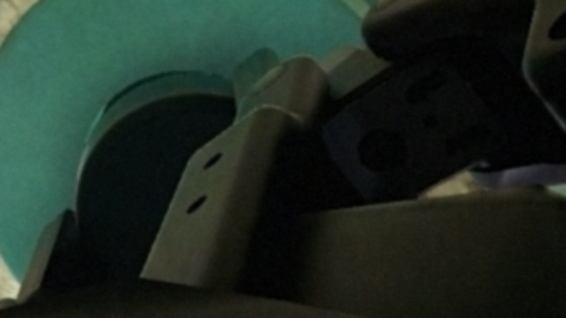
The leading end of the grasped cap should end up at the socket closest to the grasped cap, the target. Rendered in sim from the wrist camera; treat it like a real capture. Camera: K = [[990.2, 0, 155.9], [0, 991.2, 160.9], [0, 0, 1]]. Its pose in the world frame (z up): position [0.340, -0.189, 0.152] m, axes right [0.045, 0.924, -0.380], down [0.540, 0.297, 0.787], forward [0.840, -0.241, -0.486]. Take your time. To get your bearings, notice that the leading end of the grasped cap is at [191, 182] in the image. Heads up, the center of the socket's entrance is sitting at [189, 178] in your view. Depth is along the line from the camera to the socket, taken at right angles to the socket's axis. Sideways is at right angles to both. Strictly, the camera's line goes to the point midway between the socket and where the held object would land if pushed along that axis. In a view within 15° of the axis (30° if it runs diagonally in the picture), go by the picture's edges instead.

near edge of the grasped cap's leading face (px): [234, 80]
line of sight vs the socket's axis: 22.3°
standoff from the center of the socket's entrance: 8.3 mm
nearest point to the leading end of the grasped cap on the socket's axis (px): [182, 194]
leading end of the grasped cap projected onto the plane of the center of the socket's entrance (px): [197, 166]

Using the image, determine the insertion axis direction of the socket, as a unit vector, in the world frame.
[0.61, -0.15, -0.78]

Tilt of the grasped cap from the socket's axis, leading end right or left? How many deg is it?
11.3° left

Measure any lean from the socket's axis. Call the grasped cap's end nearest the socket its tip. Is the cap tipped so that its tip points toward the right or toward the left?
Its tip points toward the left.

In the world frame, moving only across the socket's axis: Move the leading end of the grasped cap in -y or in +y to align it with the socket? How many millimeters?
1.1 mm -y

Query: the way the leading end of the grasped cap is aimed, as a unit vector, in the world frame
[0.60, -0.35, -0.72]

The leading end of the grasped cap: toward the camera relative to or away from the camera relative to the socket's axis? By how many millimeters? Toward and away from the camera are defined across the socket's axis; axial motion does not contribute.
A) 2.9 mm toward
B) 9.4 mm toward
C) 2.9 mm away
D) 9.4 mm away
A

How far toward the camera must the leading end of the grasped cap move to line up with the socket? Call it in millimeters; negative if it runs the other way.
-2.9

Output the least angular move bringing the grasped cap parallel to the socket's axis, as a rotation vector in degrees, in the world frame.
[9, 2, 7]
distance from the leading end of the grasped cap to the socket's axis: 2.9 mm
